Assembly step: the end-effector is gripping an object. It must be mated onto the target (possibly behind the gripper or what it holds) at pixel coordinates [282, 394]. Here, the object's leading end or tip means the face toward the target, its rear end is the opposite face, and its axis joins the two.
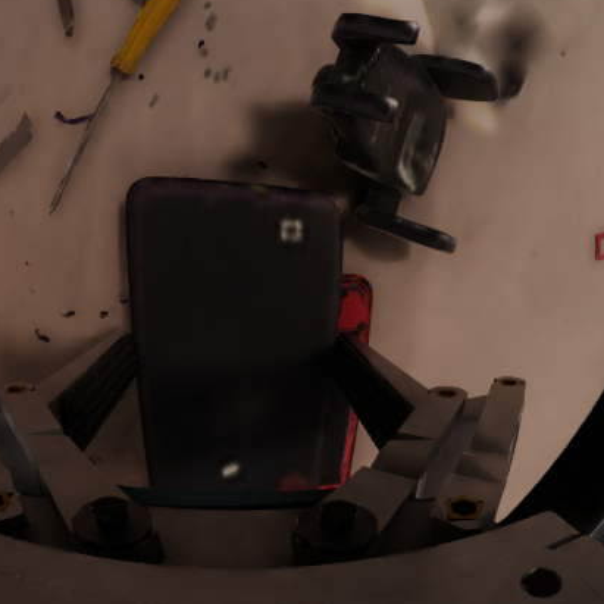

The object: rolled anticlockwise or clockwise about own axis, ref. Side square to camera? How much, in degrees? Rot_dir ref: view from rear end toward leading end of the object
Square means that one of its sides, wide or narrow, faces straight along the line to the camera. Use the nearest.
anticlockwise, 1 deg
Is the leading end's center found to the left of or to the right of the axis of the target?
left
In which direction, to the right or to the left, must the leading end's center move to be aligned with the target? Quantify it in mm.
right, 20.8 mm
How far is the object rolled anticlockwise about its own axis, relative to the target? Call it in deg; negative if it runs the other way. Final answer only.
-1
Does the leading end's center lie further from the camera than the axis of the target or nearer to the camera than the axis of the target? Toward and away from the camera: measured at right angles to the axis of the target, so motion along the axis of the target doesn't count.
nearer
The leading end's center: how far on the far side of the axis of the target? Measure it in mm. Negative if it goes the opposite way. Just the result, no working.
-15.6
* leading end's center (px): (233, 385)
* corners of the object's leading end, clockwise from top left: (125, 177), (346, 180), (315, 518), (151, 515)
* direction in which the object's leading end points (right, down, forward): [-0.02, -0.10, 0.99]
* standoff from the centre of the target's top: 14.1 mm
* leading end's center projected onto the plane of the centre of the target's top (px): (233, 370)
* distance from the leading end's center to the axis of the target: 26.1 mm
